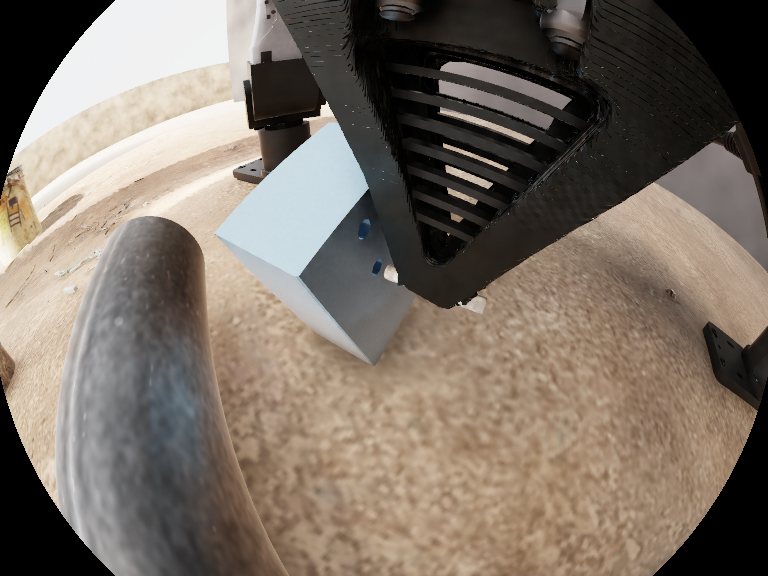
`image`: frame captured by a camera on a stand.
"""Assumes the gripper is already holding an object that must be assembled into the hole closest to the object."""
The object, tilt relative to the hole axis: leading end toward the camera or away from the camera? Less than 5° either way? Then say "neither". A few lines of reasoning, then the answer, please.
If it were straight, the object would be seen about 68° from end-on
It's seen about 66° from end-on
Its back end leans 68 - 66 = 2° toward the camera, so its leading end points away from the camera
So: neither

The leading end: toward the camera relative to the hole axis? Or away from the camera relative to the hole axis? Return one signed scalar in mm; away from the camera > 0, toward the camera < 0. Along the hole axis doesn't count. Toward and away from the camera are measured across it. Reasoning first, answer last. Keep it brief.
Leading end at [387, 271], hole at [377, 267]
Gap along the axis ≈ 3.3 mm
Pushed straight in, it lands at [377, 267]
Its miss has a component of 0.4 px away from the camera
Scale that way ≈ 1.39 px/mm
Offset = 0.4 / 1.39 = 0.3 mm
So: 0.3

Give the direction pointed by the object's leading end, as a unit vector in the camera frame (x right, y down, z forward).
[-0.86, -0.32, 0.39]

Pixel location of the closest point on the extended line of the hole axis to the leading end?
[386, 271]

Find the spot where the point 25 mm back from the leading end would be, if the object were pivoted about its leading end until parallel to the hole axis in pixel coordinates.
[466, 304]

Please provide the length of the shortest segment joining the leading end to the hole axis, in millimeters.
0.3 mm
